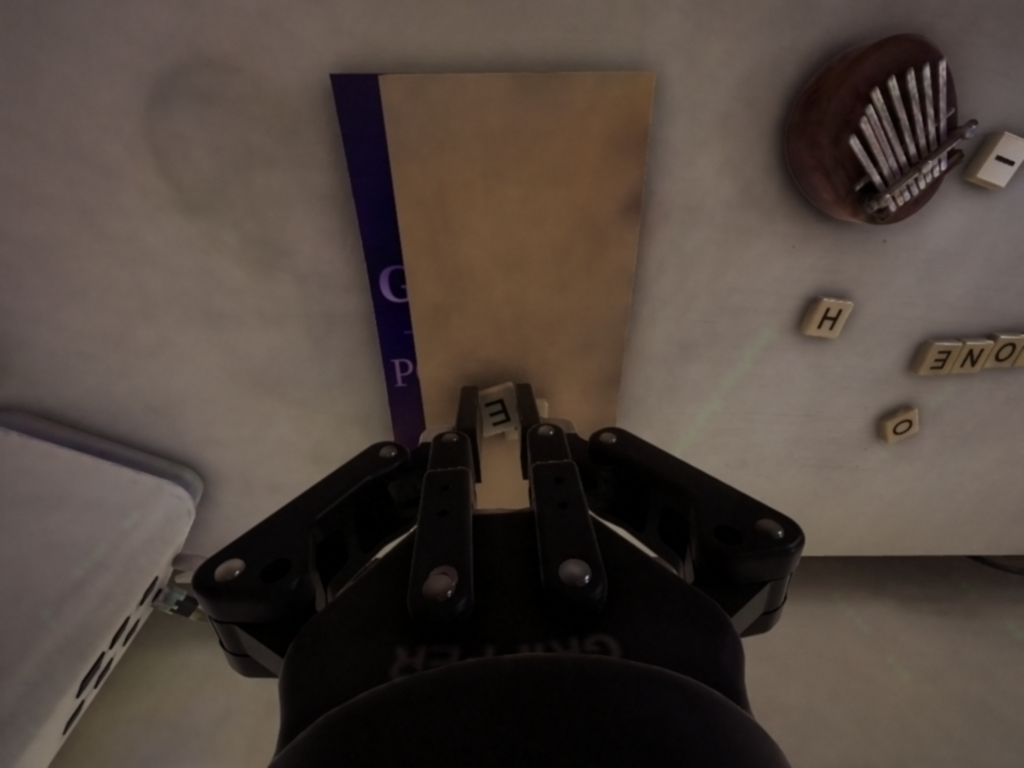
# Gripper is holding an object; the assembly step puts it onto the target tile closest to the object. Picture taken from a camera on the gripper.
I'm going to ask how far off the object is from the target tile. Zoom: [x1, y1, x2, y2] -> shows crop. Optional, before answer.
[390, 300, 570, 480]
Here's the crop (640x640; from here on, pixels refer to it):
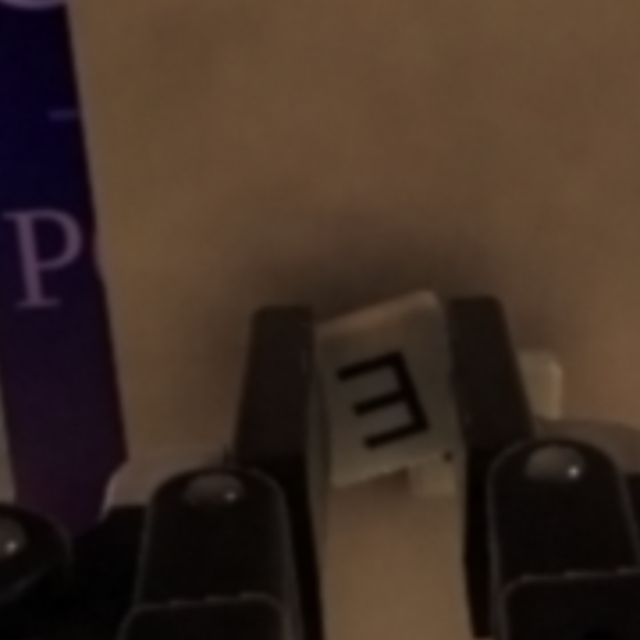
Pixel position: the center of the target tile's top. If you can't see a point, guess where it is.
(485, 433)
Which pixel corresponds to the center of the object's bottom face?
(381, 381)
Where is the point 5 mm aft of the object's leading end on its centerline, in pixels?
(383, 399)
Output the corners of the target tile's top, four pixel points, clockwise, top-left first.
(407, 372), (562, 361), (560, 490), (411, 501)
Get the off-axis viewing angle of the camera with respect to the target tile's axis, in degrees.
34
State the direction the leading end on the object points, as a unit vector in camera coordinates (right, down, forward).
[-0.06, -0.38, 0.92]
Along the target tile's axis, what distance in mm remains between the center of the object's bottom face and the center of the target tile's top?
5 mm
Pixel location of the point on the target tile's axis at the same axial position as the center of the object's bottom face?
(491, 455)
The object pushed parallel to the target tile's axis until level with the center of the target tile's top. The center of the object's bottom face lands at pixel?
(379, 360)
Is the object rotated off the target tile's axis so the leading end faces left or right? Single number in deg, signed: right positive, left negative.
+1
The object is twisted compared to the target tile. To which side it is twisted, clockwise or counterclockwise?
Counterclockwise
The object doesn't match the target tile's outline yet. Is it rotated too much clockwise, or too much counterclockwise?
It's rotated too much counterclockwise.
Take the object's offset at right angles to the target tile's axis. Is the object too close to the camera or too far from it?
Too close
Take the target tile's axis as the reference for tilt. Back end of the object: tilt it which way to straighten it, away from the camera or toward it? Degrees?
Away from the camera, 6°
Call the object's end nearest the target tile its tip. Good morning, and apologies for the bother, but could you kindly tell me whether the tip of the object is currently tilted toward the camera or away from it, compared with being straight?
Away
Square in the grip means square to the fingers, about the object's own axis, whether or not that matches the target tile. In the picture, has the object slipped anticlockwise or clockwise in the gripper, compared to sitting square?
anticlockwise
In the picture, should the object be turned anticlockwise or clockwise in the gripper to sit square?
clockwise
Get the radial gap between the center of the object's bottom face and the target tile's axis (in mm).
18
